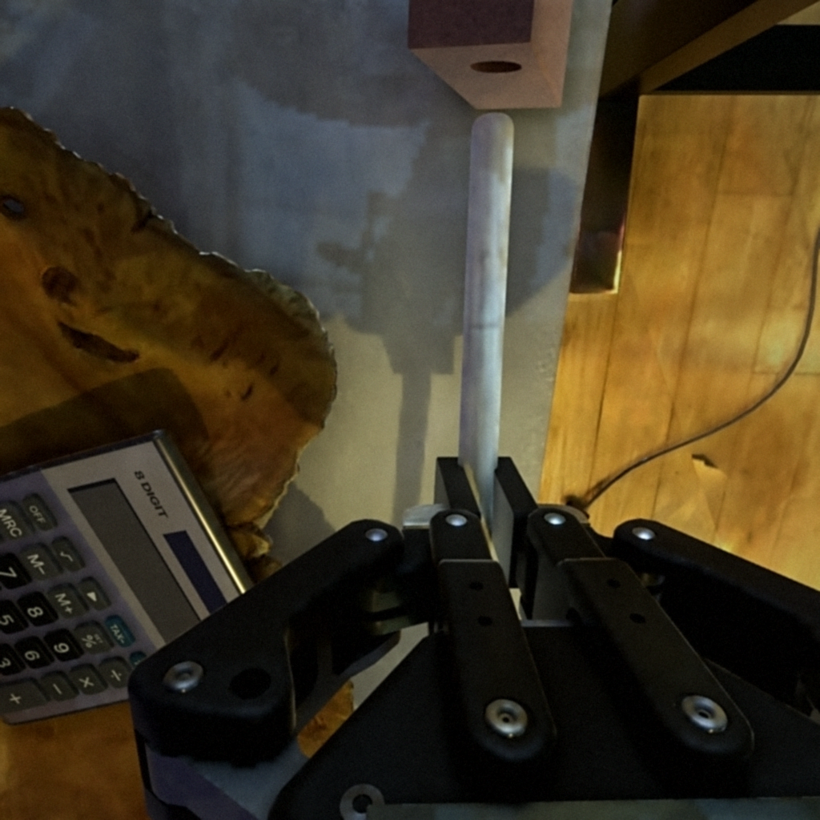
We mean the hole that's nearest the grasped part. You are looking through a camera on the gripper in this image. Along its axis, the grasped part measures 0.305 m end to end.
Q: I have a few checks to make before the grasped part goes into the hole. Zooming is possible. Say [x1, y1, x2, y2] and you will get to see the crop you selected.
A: [350, 10, 620, 280]
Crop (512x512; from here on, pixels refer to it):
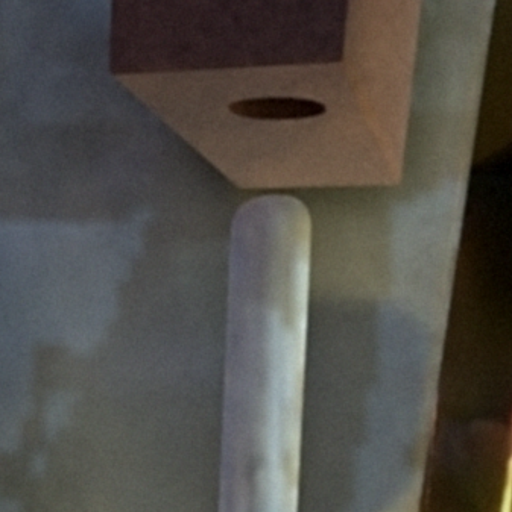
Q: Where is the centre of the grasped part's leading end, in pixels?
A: (272, 198)
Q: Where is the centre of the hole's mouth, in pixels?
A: (276, 108)
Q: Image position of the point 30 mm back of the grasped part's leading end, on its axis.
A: (263, 419)
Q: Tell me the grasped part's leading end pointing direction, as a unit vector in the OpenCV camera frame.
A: [0.02, -0.99, -0.15]
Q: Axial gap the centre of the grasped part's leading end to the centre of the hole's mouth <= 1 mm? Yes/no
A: no
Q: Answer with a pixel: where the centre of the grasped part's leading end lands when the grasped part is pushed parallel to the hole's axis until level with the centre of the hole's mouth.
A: (279, 113)
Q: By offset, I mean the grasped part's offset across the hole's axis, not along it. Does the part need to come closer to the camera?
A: Yes.
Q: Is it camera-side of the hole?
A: No.
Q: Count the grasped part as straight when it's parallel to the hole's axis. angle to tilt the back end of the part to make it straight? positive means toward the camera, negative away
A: -9.2°
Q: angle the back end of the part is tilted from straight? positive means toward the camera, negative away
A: +9.2°
